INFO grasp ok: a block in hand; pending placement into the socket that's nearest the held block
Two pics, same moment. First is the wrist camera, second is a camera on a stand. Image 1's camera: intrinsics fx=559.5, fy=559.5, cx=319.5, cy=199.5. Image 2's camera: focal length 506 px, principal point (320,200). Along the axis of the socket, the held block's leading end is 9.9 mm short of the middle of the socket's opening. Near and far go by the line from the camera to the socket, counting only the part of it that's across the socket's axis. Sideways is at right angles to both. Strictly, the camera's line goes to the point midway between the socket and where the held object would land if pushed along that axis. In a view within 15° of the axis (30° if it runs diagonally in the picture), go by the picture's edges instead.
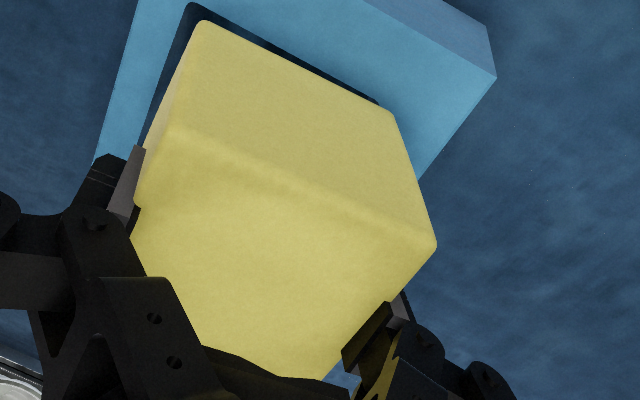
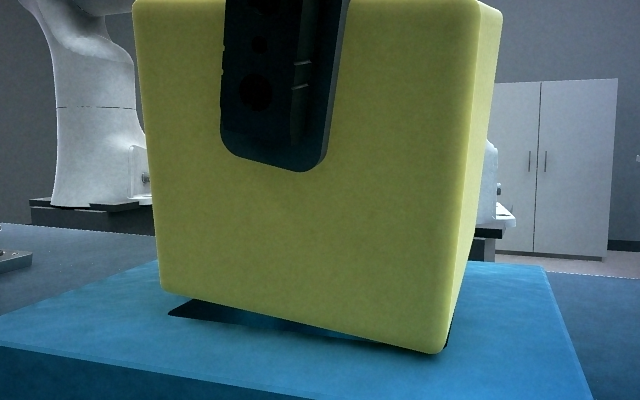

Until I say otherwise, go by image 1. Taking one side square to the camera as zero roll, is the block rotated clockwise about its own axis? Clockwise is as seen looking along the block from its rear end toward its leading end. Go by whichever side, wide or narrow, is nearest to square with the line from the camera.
Yes
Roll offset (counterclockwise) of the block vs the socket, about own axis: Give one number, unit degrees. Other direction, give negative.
-2
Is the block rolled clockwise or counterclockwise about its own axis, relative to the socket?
Clockwise
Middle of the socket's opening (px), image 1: (247,133)
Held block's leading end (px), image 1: (256,149)
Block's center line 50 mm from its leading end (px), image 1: (248,242)
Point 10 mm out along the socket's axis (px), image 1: (240,146)
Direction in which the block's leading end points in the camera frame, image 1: [-0.05, -0.59, 0.81]
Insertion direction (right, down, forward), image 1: [0.16, -0.58, 0.80]
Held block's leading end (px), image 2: (336,261)
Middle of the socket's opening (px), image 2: (335,288)
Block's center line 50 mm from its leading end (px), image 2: (341,85)
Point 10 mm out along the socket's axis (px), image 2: (335,256)
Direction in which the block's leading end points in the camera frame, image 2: [-0.02, 0.94, 0.33]
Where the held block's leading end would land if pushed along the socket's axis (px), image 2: (336,294)
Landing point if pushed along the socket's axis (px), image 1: (263,136)
